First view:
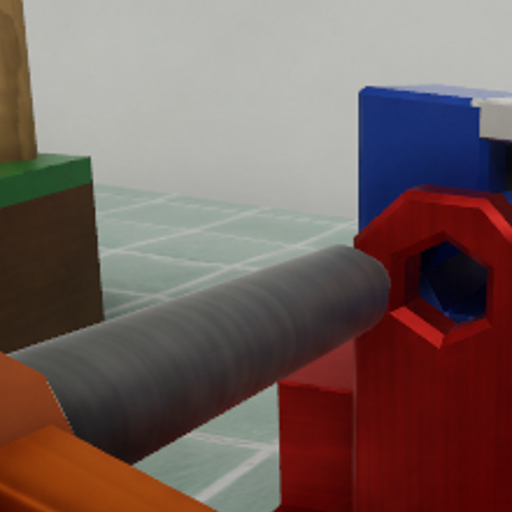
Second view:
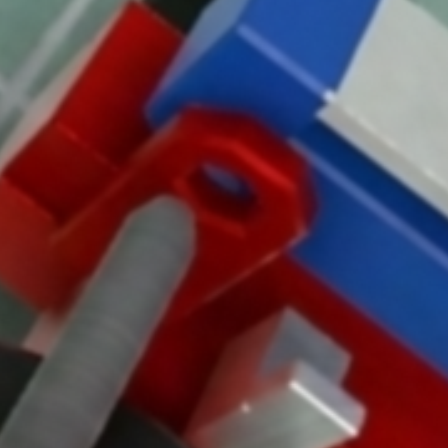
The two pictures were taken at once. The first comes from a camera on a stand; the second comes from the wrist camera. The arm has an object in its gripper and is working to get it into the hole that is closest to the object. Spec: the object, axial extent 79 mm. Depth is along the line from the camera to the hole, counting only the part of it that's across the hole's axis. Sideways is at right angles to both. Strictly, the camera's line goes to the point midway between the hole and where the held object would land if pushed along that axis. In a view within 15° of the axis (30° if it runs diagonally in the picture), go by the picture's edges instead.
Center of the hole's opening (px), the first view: (441, 290)
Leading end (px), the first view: (367, 280)
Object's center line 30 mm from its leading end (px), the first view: (93, 403)
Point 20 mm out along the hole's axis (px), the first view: (333, 359)
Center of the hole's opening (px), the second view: (220, 200)
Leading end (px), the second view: (175, 209)
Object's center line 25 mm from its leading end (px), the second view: (71, 396)
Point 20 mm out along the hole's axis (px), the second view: (146, 341)
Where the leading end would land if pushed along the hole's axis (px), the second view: (198, 168)
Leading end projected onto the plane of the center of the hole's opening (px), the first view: (398, 264)
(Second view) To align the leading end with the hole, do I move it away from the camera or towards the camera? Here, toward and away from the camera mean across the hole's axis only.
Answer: Away
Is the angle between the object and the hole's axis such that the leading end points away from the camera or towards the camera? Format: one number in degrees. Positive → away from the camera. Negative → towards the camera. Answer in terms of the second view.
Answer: 1
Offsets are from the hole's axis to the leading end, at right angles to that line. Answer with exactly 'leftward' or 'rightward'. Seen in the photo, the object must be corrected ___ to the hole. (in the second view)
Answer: rightward
